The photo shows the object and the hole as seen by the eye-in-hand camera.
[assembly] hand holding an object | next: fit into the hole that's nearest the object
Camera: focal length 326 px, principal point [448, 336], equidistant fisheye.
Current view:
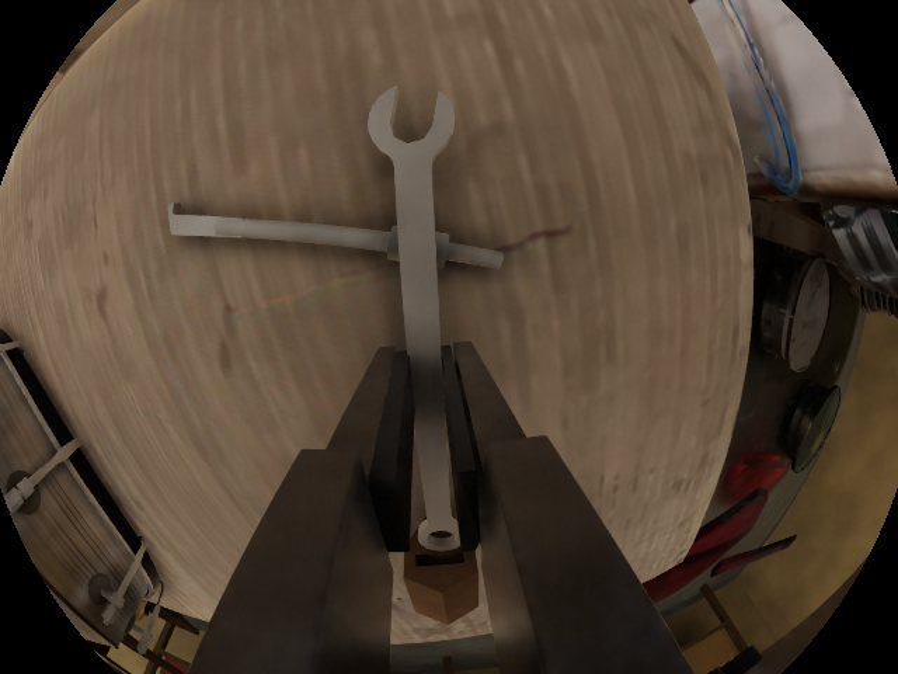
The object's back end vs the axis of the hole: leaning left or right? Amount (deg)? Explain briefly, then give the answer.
Leading end at [442, 547]
50 mm back along its center line: [430, 430]
If it were straight, that would be at [427, 428]
The difference has a component of 2.6 px right
At about 4.07 px/mm, that's 2.6 / 4.07 = 0.6 mm
Its back end leans asin(0.6 / 50) = 1° that way, so its leading end points left
=> right, 1°
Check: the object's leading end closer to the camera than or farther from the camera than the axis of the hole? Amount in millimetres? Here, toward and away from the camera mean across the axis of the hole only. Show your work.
Leading end at [442, 547], hole at [439, 559]
Gap along the axis ≈ 2.1 mm
Pushed straight in, it lands at [443, 550]
Its miss has a component of 8.1 px farther from the camera
Scale that way ≈ 2.3 px/mm
Offset = 8.1 / 2.3 = 3.5 mm
=> farther, 3.5 mm
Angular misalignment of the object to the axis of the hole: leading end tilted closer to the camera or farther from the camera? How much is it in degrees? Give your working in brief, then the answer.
If it were straight, the object would be seen about 36° from end-on
It's seen about 35° from end-on
Its back end leans 36 - 35 = 1° closer to the camera, so its leading end points farther from the camera
=> farther, 1°
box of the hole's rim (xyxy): [415, 550, 464, 566]
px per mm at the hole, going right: 3.0
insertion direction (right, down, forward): [0.07, 0.95, 0.30]
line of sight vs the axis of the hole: 34°
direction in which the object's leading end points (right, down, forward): [0.05, 0.95, 0.32]
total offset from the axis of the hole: 3.9 mm
